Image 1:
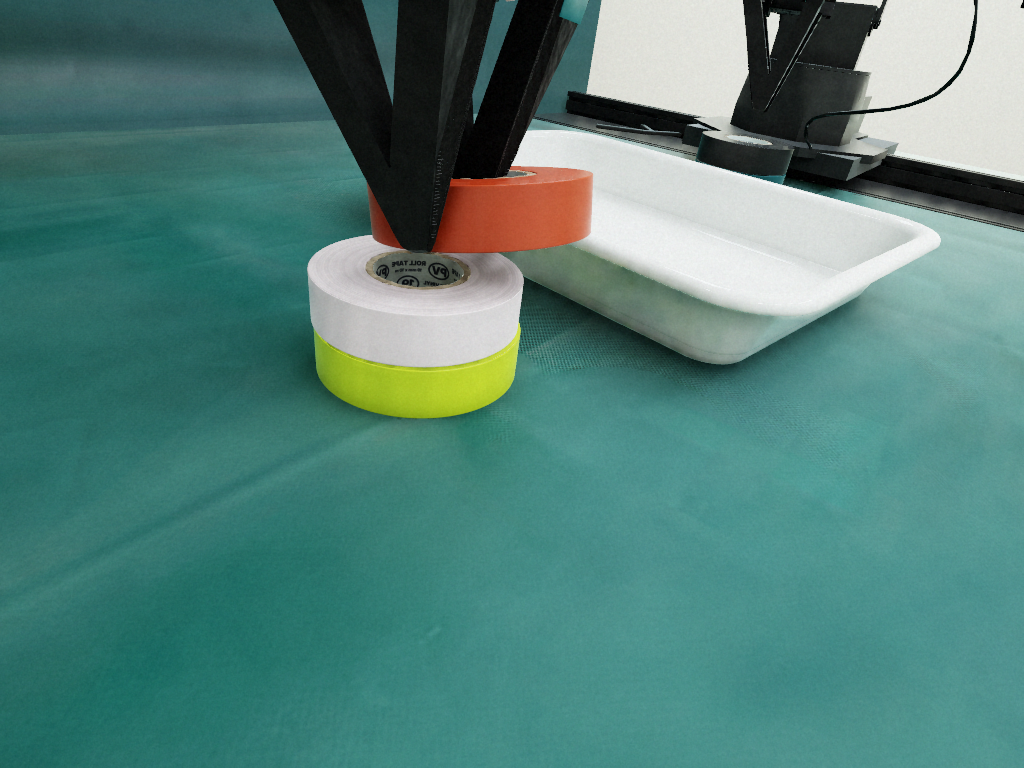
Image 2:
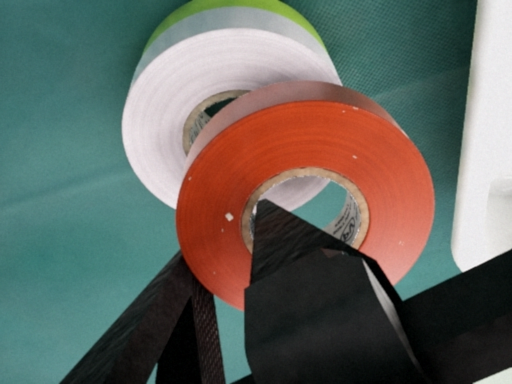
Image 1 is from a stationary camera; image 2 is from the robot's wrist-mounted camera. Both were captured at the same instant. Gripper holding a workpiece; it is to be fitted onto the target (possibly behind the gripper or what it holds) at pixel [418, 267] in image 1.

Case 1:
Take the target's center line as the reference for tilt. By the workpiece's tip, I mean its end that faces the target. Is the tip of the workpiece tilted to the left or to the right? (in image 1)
The tip is tilted to the right.
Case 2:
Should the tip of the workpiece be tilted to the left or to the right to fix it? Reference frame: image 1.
The tip should be tilted to the left.
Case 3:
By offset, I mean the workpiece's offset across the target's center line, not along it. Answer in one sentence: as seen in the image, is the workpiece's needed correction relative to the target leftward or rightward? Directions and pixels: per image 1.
Its needed correction is leftward.
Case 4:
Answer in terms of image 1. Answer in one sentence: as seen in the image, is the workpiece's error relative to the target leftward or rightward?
Its error is rightward.
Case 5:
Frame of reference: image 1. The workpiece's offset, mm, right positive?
22 mm
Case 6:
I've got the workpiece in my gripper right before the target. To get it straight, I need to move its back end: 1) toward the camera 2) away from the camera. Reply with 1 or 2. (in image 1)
1
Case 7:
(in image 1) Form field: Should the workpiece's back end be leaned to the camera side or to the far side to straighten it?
The back end should be leaned 8.3° to the camera side.
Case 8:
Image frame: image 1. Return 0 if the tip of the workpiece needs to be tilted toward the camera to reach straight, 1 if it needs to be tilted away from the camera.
1
